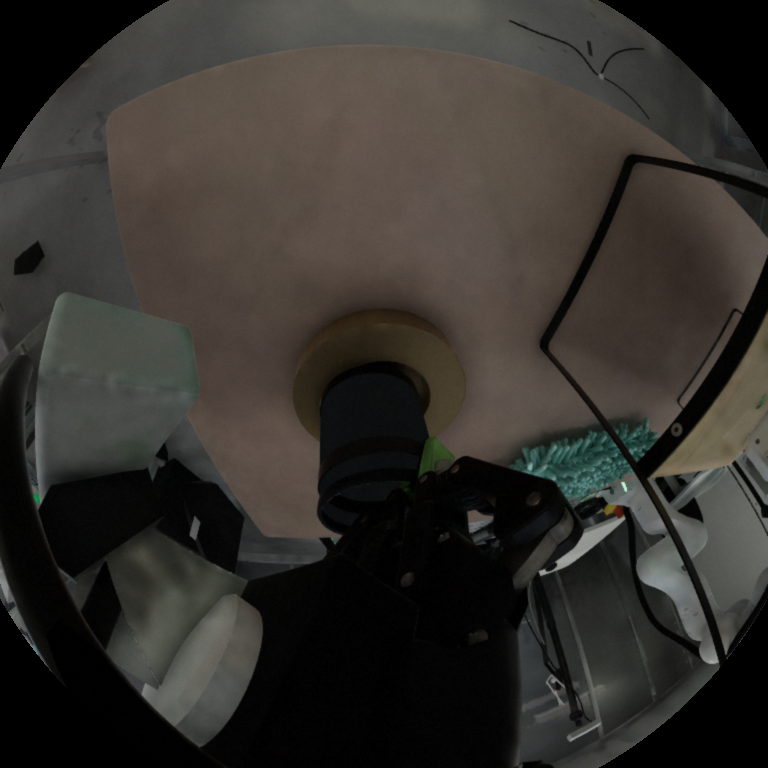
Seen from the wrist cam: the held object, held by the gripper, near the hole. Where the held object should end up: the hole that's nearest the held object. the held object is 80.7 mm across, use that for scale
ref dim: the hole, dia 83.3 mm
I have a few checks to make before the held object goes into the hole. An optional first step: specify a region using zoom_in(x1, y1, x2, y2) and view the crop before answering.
zoom_in(240, 350, 500, 610)
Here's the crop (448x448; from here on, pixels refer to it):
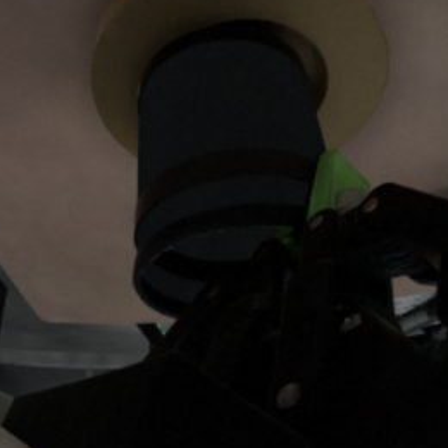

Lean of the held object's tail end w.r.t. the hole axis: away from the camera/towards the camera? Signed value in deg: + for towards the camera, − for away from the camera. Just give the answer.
-1

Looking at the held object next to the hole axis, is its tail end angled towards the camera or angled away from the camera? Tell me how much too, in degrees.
Away, 1 deg

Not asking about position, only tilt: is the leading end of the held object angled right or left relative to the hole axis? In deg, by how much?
Left, 1 deg

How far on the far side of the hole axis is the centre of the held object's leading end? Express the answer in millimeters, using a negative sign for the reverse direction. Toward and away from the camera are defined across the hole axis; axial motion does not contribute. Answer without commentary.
-3.7

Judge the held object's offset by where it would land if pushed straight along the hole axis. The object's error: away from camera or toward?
Toward the camera.

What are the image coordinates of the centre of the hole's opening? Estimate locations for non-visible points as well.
(243, 91)

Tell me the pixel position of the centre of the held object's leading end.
(223, 93)

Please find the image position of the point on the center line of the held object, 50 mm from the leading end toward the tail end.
(234, 178)

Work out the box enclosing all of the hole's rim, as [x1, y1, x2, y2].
[156, 19, 327, 149]

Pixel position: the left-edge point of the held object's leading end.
(139, 104)

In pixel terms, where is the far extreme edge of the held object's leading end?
(231, 149)

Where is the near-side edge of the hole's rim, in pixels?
(236, 19)

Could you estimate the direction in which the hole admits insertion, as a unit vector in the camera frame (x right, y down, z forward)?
[-0.10, -0.62, 0.78]

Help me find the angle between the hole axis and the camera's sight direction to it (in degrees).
42 deg

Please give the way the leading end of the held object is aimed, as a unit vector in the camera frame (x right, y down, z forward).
[-0.12, -0.63, 0.77]

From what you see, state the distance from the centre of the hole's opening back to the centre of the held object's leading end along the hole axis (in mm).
4.2 mm

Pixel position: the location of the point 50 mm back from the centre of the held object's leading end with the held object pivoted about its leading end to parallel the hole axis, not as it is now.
(231, 176)

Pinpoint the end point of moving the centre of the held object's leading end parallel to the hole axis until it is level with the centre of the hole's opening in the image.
(223, 87)

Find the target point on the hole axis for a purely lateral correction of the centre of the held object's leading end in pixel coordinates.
(243, 97)
